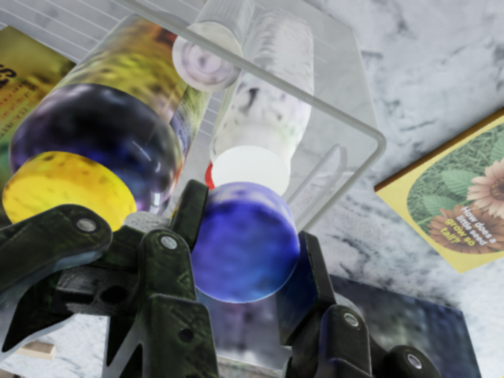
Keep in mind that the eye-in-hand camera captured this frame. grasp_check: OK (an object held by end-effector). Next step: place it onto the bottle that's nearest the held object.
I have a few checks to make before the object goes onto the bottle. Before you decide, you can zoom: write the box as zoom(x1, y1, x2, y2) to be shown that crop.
zoom(150, 100, 390, 340)
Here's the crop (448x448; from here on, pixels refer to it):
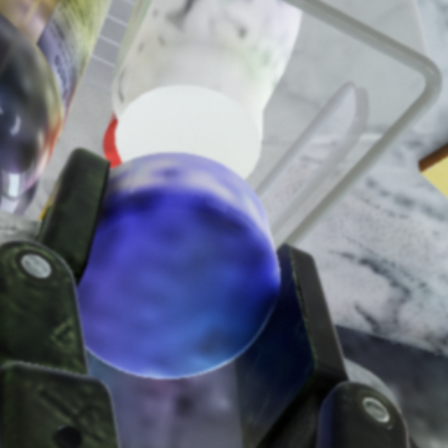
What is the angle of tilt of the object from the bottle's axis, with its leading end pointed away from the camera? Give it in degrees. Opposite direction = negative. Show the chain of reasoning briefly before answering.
If it were straight, the object would be seen about 48° from end-on
It's seen about 30° from end-on
Its back end leans 48 - 30 = 18° toward the camera, so its leading end points away from the camera
Answer: 18
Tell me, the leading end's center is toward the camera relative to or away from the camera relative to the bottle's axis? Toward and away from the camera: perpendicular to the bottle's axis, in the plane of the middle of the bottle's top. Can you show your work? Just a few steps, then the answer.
Leading end at (169, 243), bottle at (187, 145)
Gap along the axis ≈ 41.2 mm
Pushed straight on, it lands at (193, 114)
Its miss has a component of 31.1 px toward the camera
Scale that way ≈ 3.23 px/mm
Offset = 31.1 / 3.23 = 9.6 mm
Answer: toward
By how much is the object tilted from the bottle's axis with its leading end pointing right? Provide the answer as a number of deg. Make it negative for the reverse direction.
-5
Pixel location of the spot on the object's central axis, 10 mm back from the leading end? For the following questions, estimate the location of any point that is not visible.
(168, 271)
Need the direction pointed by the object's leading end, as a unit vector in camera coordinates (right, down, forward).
[-0.02, -0.41, 0.91]
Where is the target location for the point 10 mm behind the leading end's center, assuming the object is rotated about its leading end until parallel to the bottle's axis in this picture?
(161, 283)
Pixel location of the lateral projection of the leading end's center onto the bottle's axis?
(163, 274)
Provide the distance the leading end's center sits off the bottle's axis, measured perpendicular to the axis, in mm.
9.6 mm
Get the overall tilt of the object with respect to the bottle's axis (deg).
19°
